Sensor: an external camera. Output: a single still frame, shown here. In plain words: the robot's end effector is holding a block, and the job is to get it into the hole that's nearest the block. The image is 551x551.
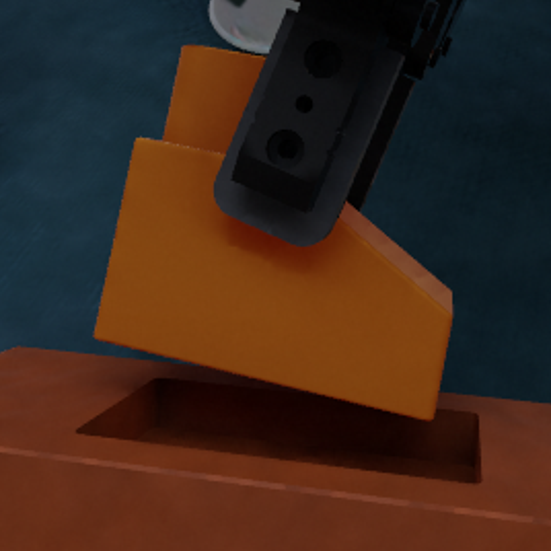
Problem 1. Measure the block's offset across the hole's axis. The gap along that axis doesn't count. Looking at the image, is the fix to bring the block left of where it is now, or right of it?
The fix is to bring it right.

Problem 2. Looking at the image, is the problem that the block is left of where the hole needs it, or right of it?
It's left of it.

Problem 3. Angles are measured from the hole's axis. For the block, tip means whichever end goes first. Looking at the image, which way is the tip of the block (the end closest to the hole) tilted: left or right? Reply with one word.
left

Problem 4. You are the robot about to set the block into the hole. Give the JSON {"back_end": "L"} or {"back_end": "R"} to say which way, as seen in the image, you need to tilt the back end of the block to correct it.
{"back_end": "L"}

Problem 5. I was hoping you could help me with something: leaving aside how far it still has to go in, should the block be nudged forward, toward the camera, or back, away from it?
forward

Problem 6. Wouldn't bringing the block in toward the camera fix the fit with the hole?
Yes
